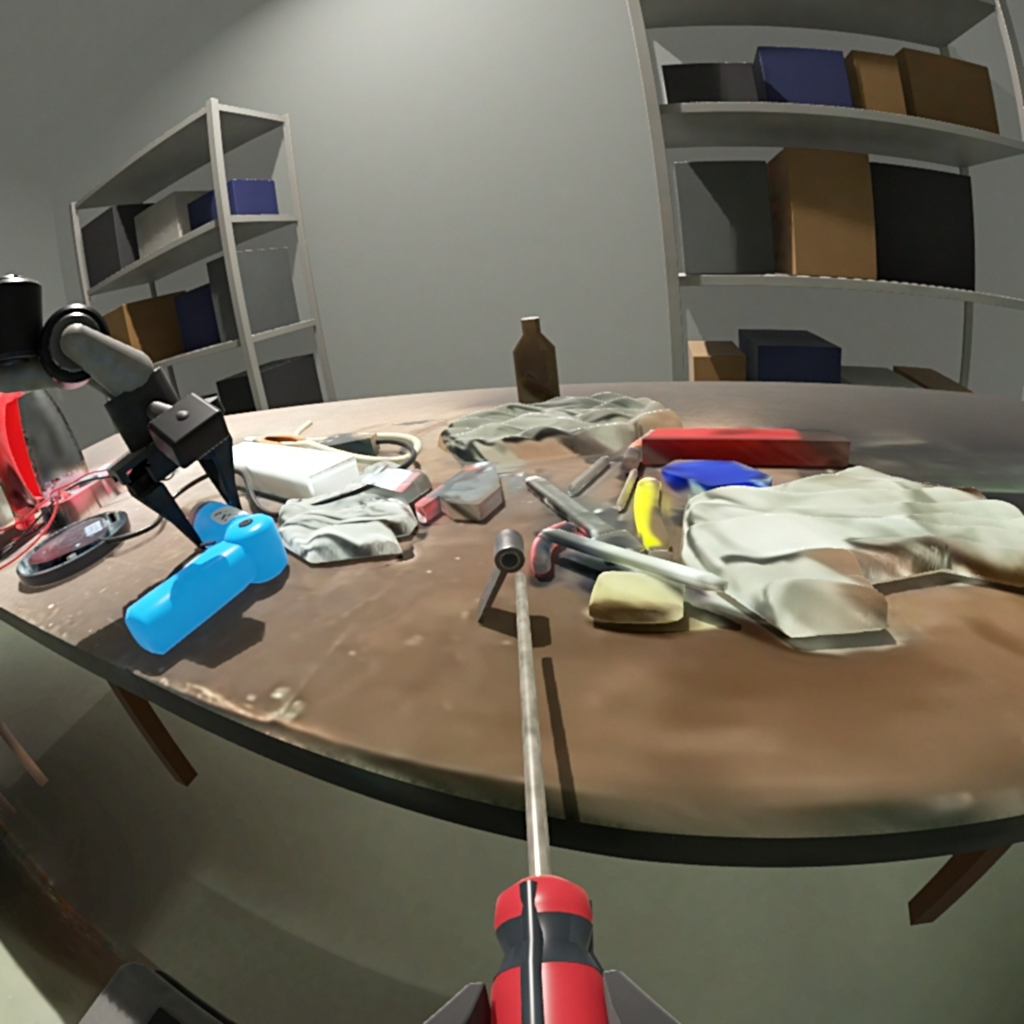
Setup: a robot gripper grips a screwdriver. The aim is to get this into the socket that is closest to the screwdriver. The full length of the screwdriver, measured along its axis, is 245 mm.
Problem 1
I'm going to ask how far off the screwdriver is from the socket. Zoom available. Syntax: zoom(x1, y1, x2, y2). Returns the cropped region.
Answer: zoom(460, 530, 560, 630)
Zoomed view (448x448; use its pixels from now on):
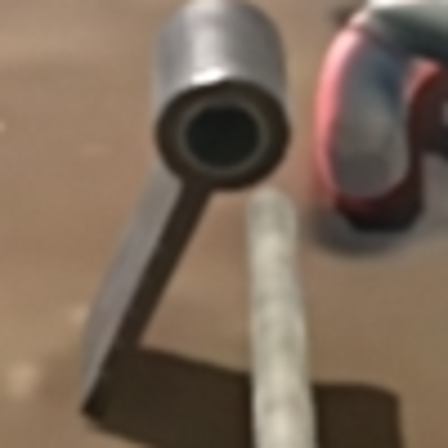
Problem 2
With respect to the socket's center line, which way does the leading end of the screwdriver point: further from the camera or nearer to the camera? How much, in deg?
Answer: Further, 7°
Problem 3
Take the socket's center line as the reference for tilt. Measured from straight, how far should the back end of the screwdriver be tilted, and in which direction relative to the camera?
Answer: 7°, away from the camera
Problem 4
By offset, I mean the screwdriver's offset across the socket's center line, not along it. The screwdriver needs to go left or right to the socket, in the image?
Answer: Left
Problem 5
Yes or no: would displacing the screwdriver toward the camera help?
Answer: Yes
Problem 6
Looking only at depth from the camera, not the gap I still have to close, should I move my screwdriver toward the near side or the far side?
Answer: Toward the near side.
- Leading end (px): (269, 210)
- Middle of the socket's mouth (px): (222, 136)
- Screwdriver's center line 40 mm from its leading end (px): (282, 389)
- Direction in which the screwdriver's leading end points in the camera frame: [-0.01, -0.31, 0.95]
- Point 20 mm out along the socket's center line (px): (227, 230)
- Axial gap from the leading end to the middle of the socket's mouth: 13.9 mm
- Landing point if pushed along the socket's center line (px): (265, 146)
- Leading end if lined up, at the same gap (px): (225, 200)
